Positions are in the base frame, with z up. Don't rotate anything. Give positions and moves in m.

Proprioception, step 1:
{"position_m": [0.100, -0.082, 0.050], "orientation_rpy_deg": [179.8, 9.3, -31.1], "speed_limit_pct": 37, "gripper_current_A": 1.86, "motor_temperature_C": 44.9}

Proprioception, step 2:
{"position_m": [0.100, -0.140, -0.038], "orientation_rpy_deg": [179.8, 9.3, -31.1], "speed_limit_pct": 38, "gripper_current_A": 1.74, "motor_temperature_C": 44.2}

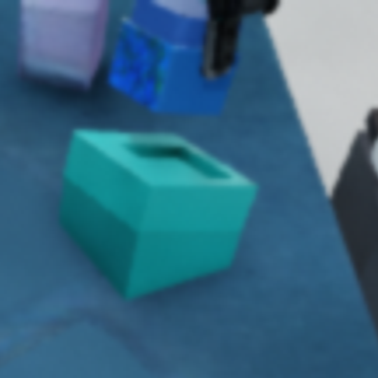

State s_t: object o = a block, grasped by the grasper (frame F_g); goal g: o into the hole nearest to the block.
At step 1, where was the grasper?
[0.100, -0.082, 0.050]
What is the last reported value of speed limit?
38%
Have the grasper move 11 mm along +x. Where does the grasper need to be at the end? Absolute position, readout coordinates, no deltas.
[0.111, -0.140, -0.038]
